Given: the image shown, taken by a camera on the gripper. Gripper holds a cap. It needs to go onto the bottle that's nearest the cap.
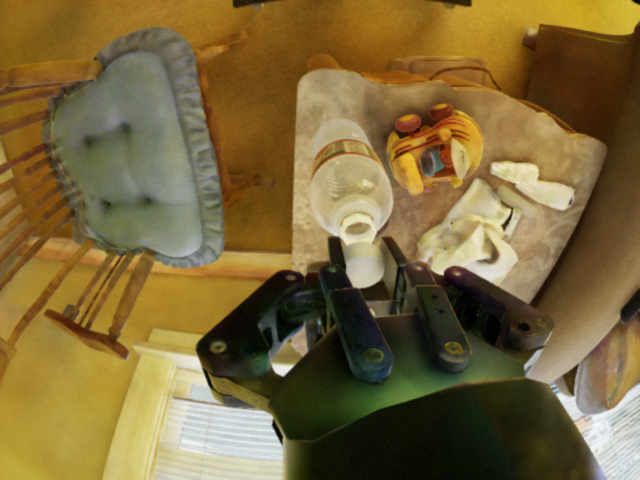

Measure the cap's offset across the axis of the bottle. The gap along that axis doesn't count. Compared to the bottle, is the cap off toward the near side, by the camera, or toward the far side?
Toward the far side, 6 mm.
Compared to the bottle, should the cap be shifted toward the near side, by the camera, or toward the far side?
Toward the near side, 6 mm.
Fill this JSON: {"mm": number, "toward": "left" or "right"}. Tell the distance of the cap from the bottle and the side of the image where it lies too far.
{"mm": 2, "toward": "left"}
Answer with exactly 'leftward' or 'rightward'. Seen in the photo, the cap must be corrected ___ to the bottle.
rightward
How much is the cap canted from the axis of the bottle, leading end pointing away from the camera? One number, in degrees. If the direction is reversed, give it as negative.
1
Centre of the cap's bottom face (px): (359, 260)
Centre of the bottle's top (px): (358, 234)
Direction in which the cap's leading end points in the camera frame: [-0.02, -0.58, 0.82]
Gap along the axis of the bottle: 18 mm
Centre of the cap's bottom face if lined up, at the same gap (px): (362, 252)
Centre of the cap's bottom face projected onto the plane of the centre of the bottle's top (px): (356, 242)
